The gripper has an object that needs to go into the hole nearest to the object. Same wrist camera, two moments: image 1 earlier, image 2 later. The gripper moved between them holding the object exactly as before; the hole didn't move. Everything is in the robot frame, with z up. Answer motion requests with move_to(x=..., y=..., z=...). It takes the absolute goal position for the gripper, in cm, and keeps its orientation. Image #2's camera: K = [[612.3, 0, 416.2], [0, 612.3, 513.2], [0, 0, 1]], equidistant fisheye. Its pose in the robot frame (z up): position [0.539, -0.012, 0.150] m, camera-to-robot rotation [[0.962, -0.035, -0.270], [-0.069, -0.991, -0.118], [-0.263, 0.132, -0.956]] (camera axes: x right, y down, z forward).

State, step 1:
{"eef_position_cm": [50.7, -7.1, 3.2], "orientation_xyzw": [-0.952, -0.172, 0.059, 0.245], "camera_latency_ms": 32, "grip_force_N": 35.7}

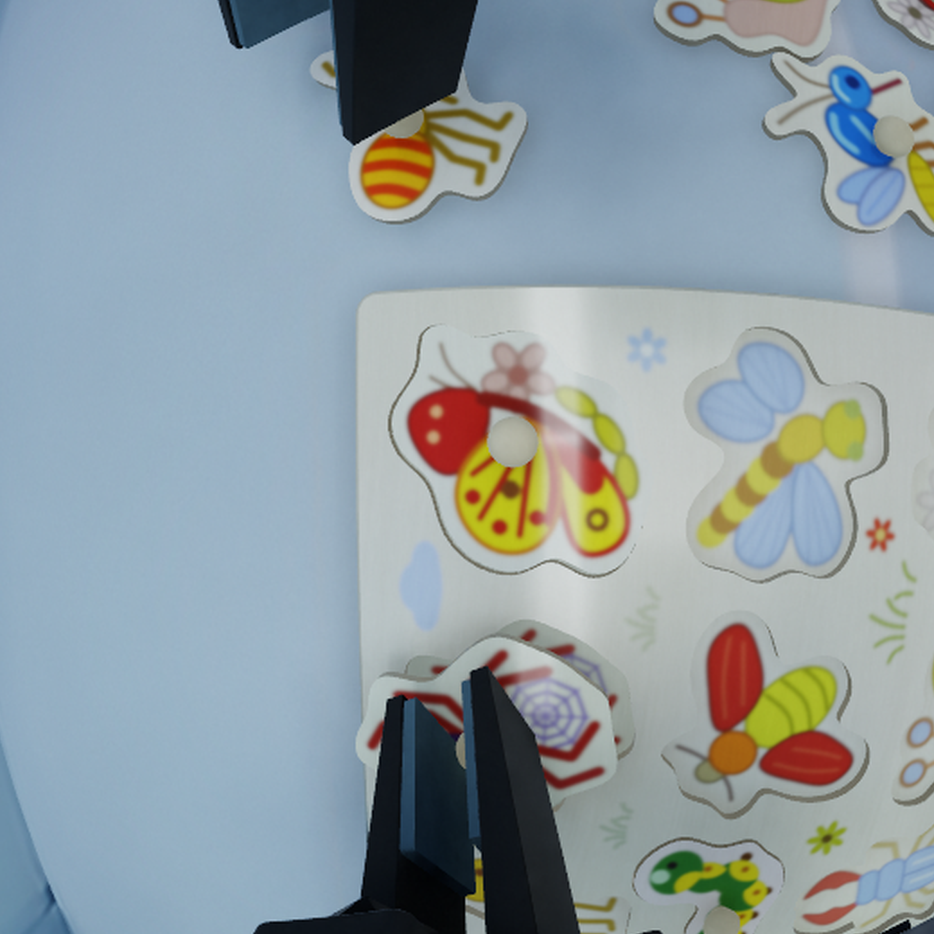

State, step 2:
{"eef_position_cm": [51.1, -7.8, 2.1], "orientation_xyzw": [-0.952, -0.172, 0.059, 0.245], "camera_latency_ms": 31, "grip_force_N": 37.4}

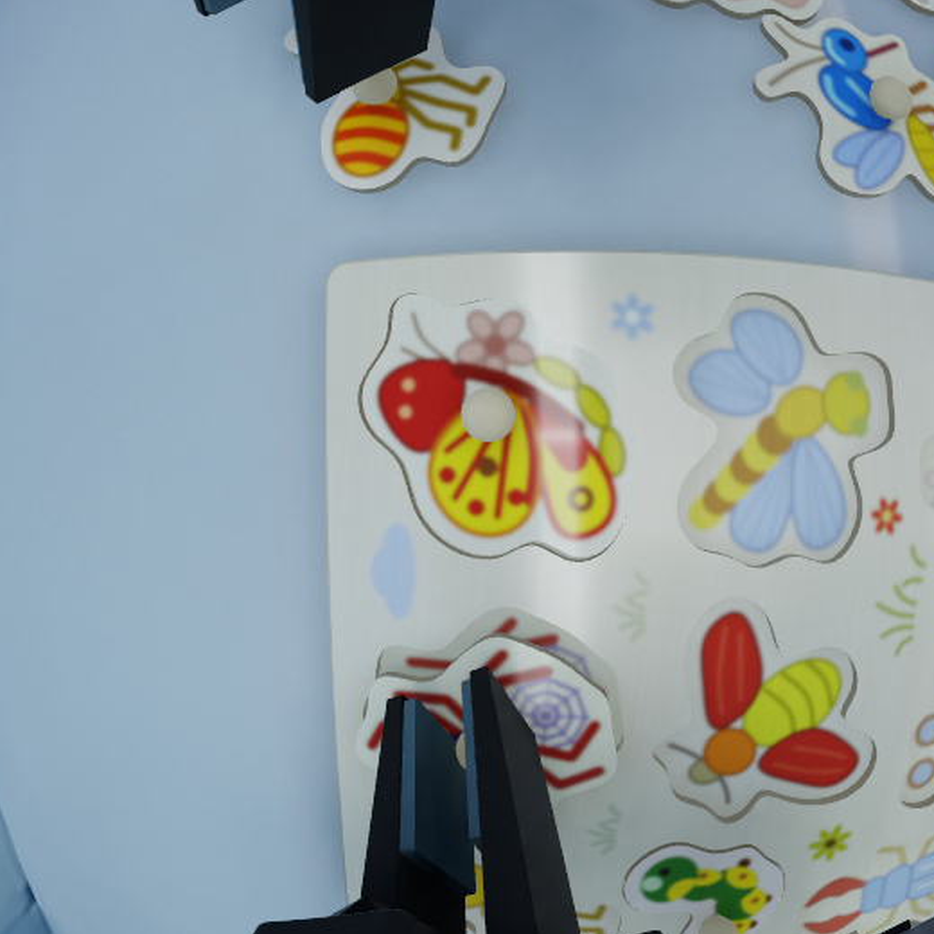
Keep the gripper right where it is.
move_to(x=51.1, y=-7.8, z=2.1)

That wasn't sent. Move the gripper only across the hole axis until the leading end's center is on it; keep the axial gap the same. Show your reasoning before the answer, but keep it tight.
Now at [51.1, -7.8, 2.1]
Move by [0.1, 0.6, 0.0]
x: 51.1 + 0.1 = 51.2
y: -7.8 + 0.6 = -7.2
z: 2.1 + 0.0 = 2.1
=> move_to(x=51.2, y=-7.2, z=2.1)

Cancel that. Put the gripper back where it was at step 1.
move_to(x=50.7, y=-7.1, z=3.2)
